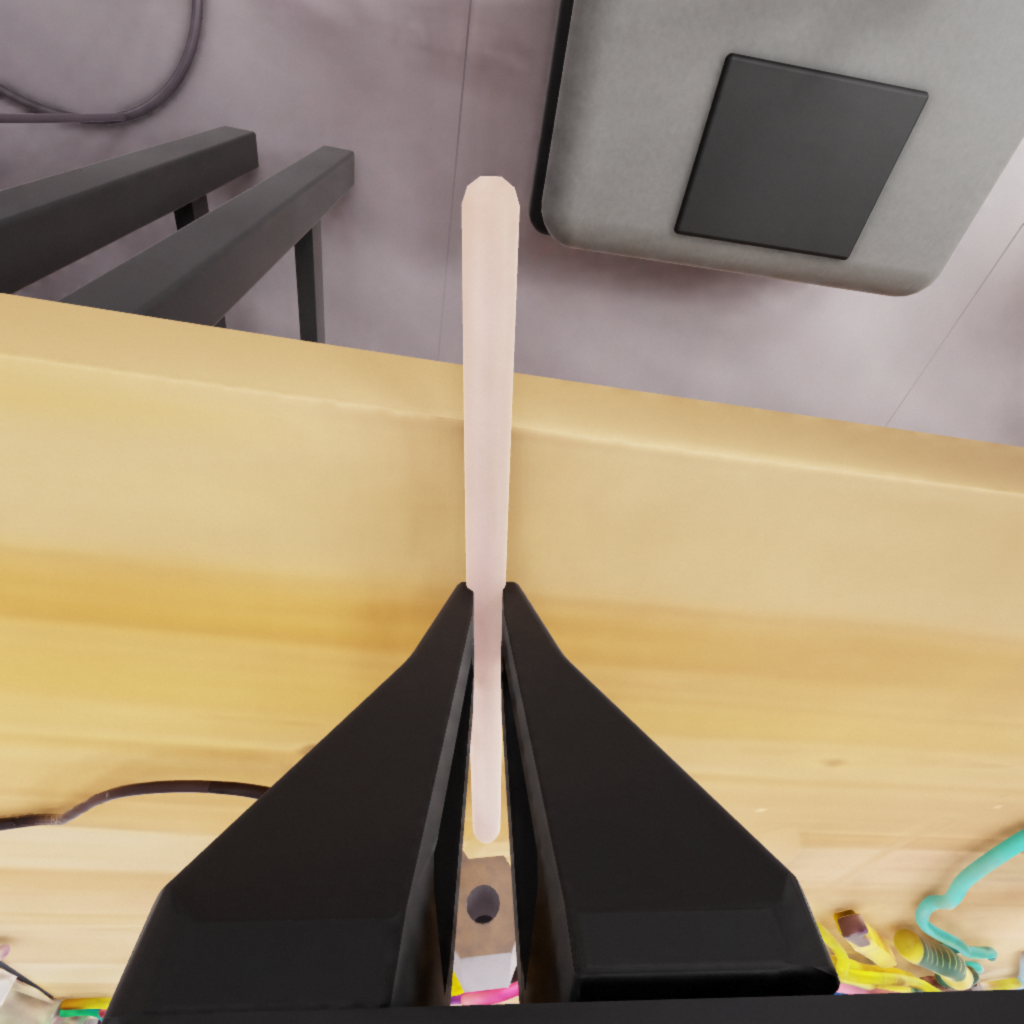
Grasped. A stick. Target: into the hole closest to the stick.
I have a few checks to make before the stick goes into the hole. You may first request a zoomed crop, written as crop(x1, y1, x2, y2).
crop(400, 770, 600, 970)
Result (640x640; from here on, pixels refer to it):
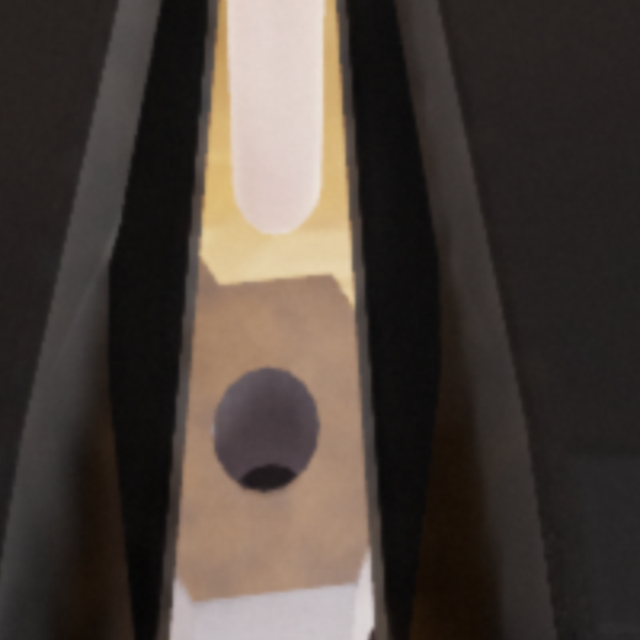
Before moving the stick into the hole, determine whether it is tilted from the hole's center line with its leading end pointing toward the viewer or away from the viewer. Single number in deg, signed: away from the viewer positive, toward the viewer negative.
-6.6
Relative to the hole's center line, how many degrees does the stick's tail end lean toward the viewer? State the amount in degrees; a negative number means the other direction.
-6.6
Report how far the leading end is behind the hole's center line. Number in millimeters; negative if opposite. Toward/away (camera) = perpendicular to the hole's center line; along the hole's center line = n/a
13.2
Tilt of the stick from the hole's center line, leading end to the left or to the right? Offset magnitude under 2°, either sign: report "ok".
ok
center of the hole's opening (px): (266, 428)
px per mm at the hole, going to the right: 11.3
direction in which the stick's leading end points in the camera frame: [-0.03, 0.84, 0.54]
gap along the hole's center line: 13.5 mm
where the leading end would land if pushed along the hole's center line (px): (277, 263)
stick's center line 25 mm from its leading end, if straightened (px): (274, 80)
